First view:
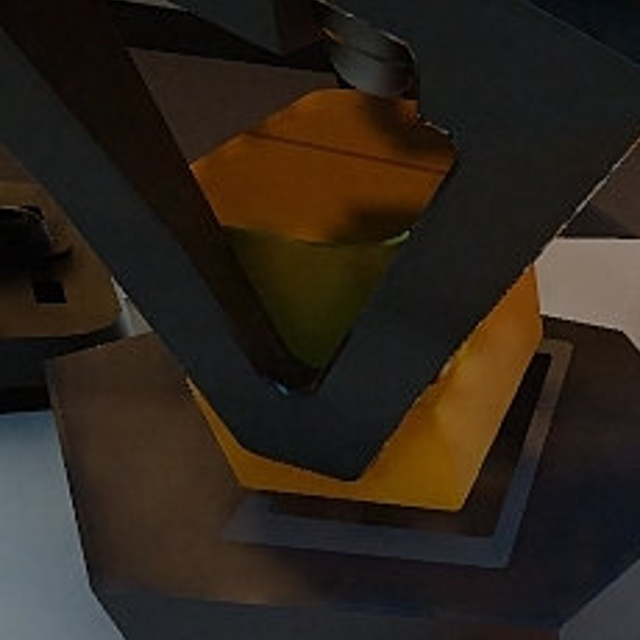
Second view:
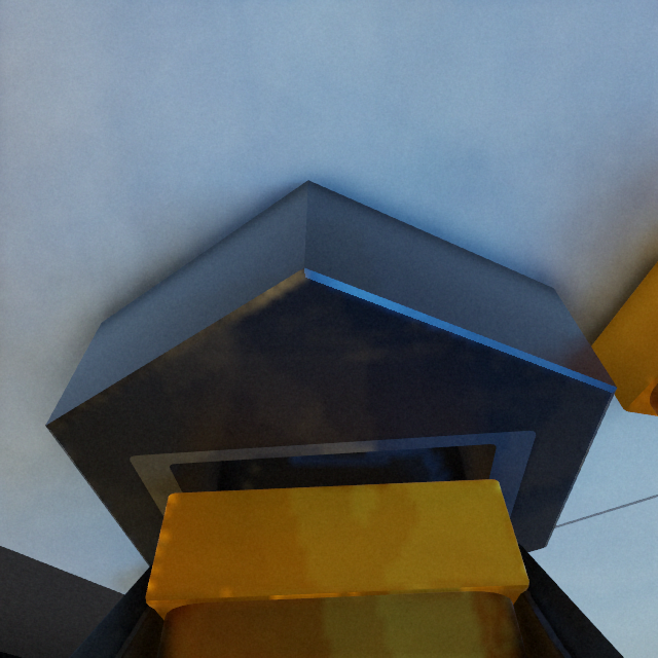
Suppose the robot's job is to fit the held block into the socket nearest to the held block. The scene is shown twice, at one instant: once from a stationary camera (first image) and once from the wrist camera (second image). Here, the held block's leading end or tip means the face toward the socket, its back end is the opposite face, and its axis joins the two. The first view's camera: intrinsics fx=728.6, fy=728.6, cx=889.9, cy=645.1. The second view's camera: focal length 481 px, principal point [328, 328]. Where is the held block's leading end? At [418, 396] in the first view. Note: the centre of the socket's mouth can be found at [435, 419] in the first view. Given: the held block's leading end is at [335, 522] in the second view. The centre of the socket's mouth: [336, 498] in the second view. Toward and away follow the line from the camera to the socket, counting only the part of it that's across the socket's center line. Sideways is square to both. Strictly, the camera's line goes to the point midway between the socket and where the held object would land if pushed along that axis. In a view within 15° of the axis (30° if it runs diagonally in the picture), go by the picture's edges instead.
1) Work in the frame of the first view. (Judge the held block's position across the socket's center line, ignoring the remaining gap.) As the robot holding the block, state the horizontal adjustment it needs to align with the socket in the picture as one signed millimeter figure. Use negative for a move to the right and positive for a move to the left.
-2.0 mm
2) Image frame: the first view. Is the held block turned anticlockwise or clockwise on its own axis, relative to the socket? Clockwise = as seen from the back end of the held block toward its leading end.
Clockwise
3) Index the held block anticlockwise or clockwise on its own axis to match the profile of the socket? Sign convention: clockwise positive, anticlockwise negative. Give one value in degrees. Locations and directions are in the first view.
-2.6
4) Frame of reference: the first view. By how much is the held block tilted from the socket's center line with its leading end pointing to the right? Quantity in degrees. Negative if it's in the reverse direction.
3.1
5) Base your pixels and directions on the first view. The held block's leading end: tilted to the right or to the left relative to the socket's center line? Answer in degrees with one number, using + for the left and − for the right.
-3.1
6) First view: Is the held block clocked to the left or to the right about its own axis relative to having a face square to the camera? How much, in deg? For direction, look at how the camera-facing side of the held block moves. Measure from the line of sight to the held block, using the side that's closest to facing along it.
23.9 degrees left
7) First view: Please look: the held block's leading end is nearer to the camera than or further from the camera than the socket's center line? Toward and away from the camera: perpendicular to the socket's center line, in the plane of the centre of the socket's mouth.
Further
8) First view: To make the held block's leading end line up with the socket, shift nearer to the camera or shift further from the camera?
Nearer
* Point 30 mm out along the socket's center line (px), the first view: [405, 257]
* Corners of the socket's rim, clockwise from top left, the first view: [389, 324], [553, 354], [491, 539], [264, 513]
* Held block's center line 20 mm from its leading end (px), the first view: [389, 288]
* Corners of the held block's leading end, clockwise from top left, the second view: [167, 492], [499, 477], [472, 546], [203, 557]
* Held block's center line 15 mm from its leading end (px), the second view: [338, 600]
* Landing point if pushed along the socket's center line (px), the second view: [334, 504]
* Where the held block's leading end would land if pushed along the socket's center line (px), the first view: [422, 416]
